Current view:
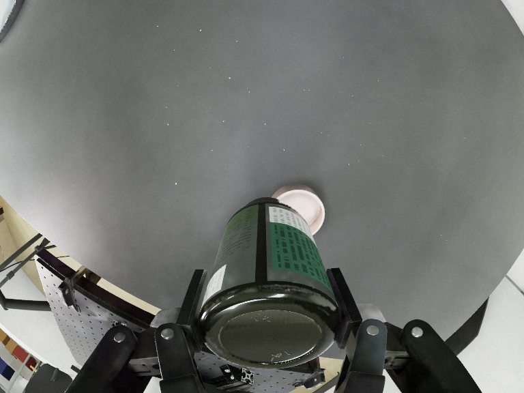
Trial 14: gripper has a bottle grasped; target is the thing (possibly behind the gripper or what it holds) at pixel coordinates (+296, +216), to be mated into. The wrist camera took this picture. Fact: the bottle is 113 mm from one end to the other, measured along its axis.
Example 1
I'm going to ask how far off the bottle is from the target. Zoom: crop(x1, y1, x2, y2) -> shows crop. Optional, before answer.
crop(150, 93, 450, 393)
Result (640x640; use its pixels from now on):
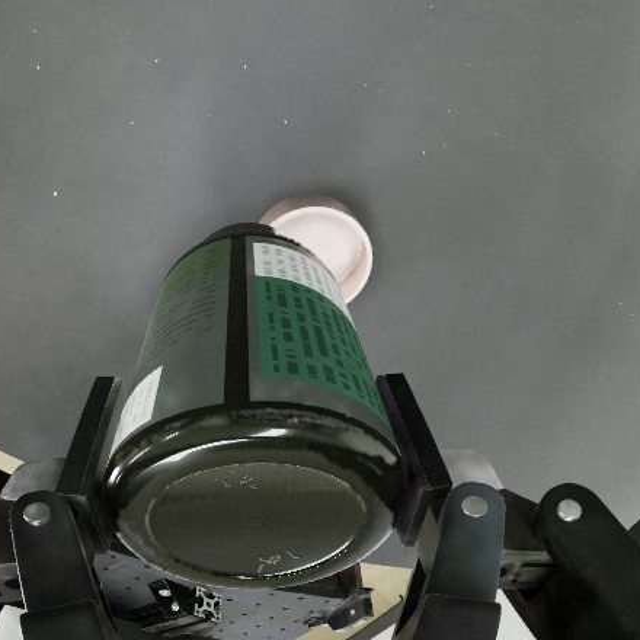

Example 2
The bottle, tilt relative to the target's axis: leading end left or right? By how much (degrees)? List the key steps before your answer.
Leading end at (248,279)
50 mm back along its center line: (250,354)
If it were straight, that would be at (249,358)
The difference has a component of 2.1 px right
At about 3.3 px/mm, that's 2.1 / 3.3 = 0.6 mm
Its tail end leans asin(0.6 / 50) = 1° that way, so its leading end points left
Answer: Left, 1 degree

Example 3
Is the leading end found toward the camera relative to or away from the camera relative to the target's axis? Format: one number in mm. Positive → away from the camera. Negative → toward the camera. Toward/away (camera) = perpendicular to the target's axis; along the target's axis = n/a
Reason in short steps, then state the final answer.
Leading end at (248,279), target at (312,264)
Gap along the axis ≈ 18.9 mm
Pushed straight in, it lands at (248,257)
Its miss has a component of 16.4 px toward the camera
Scale that way ≈ 2.07 px/mm
Offset = 16.4 / 2.07 = 7.9 mm
Answer: -7.9

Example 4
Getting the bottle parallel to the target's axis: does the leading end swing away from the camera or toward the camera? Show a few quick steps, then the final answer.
Leading end at (248,279)
50 mm back along its center line: (250,354)
If it were straight, that would be at (249,358)
The difference has a component of 3.6 px toward the camera
At about 2.59 px/mm, that's 3.6 / 2.59 = 1.4 mm
Its tail end leans asin(1.4 / 50) = 2° that way, so its leading end points away from the camera
Answer: Toward

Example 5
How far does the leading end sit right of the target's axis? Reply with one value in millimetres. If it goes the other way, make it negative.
-27.1

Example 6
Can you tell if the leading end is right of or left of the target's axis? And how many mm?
Left, 27.1 mm

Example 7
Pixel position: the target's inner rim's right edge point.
(367,255)

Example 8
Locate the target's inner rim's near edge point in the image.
(306,212)

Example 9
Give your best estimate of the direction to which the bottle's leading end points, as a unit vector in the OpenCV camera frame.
[0.00, -0.35, 0.94]

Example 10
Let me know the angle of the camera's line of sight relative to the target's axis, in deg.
28 degrees

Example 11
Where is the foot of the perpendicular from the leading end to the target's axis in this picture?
(318,286)
